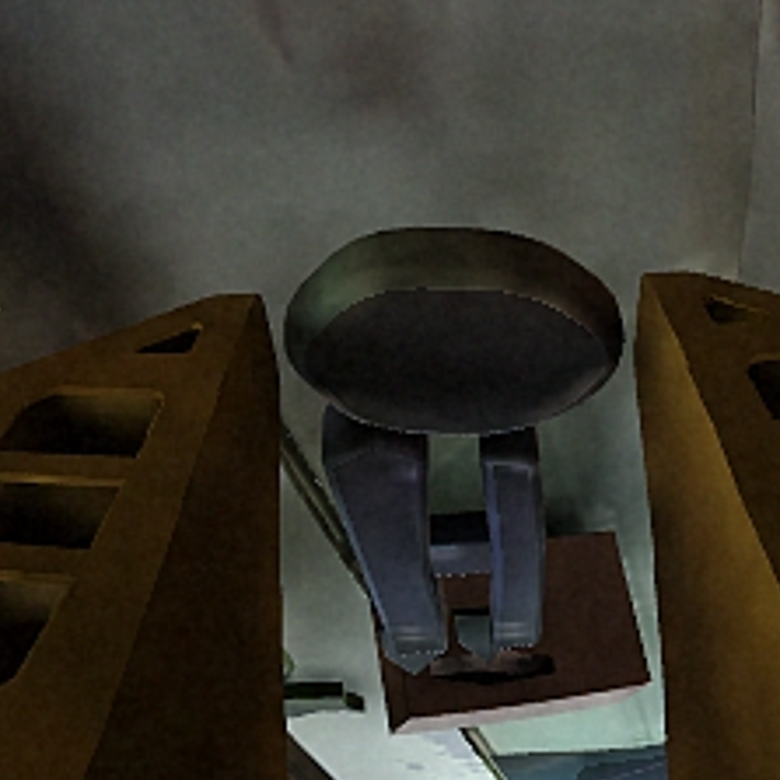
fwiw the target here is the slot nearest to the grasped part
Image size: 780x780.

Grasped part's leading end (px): (451, 666)
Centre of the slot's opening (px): (493, 668)
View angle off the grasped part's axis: 15°
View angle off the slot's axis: 20°
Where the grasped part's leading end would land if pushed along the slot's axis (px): (426, 690)
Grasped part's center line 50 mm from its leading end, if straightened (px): (526, 594)
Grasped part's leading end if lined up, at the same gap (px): (525, 642)

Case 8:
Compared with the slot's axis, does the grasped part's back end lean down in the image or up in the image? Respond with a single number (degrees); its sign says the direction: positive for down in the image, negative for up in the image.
-1

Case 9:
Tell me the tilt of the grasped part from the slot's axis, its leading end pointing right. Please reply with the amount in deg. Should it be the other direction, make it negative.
15

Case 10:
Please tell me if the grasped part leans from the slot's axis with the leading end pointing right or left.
Right

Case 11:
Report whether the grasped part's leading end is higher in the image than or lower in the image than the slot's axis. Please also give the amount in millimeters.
Lower, 5.9 mm

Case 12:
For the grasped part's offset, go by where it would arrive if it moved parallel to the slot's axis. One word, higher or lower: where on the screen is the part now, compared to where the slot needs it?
lower
